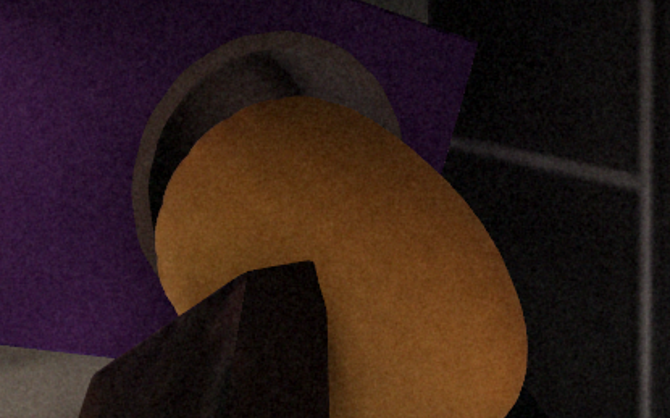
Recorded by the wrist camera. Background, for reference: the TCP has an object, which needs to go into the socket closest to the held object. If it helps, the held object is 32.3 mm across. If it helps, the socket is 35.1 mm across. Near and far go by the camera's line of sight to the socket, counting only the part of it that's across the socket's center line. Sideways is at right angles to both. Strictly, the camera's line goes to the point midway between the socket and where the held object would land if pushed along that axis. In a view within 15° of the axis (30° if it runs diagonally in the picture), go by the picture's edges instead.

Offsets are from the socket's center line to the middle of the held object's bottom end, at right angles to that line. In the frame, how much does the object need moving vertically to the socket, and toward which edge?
4.7 mm, toward the top edge
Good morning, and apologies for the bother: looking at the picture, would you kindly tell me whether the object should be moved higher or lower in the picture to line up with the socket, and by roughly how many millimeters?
Higher, by 4.7 mm
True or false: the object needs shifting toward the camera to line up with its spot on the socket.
False
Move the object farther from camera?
Yes
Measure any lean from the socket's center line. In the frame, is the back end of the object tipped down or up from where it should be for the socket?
down
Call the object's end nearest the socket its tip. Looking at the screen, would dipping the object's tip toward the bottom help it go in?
Yes
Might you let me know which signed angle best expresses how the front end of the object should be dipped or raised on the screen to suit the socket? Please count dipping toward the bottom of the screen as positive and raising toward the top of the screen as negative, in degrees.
+6°
